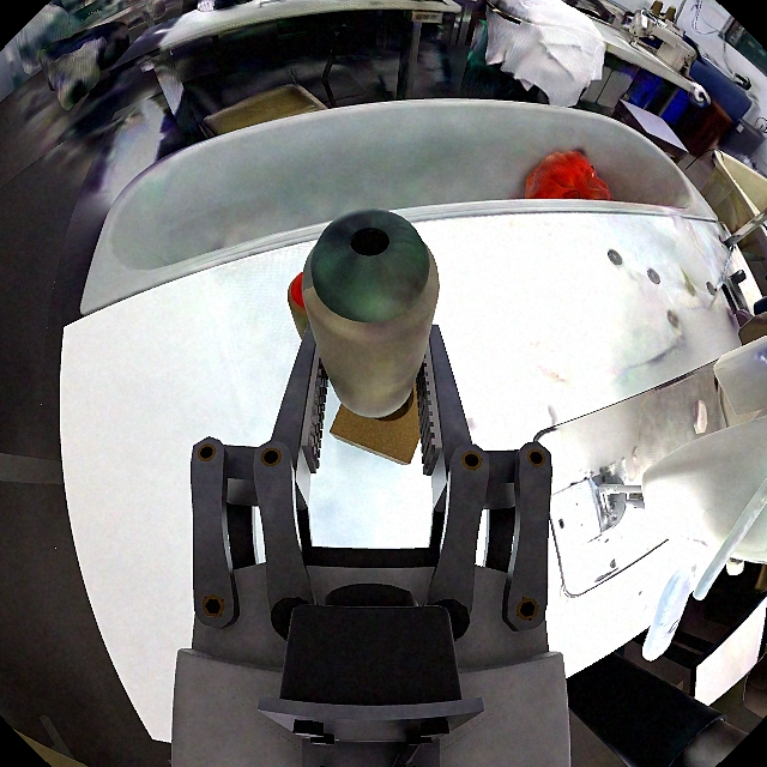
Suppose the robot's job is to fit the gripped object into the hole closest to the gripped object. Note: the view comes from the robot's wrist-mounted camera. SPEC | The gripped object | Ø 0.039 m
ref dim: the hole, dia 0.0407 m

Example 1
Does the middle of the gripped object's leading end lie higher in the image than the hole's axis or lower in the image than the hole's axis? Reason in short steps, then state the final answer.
Lower end at [373, 381], hole at [386, 394]
Gap along the axis ≈ 81.9 mm
Pushed straight in, it lands at [371, 409]
Its miss has a component of 16.0 px down in the image
Scale that way ≈ 1.33 px/mm
Offset = 16.0 / 1.33 = 12.0 mm
Final answer: Lower
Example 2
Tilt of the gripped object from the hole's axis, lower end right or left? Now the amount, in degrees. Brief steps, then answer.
Lower end at [373, 381]
50 mm back along its center line: [372, 348]
If it were straight, that would be at [375, 347]
The difference has a component of 3.6 px left
At about 2.72 px/mm, that's 3.6 / 2.72 = 1.3 mm
Its rear end leans asin(1.3 / 50) = 1° that way, so its lower end points right
Final answer: 1° right
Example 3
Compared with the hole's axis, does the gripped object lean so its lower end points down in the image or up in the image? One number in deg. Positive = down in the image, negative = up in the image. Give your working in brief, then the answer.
Lower end at [373, 381]
50 mm back along its center line: [372, 348]
If it were straight, that would be at [375, 347]
The difference has a component of 0.7 px down in the image
At about 2.55 px/mm, that's 0.7 / 2.55 = 0.3 mm
Its rear end leans asin(0.3 / 50) = 0° that way
Final answer: 0
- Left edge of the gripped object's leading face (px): [336, 381]
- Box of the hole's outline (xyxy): [359, 367, 413, 421]
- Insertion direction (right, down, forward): [-0.05, 0.25, 0.97]
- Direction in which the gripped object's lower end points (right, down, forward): [-0.02, 0.24, 0.97]
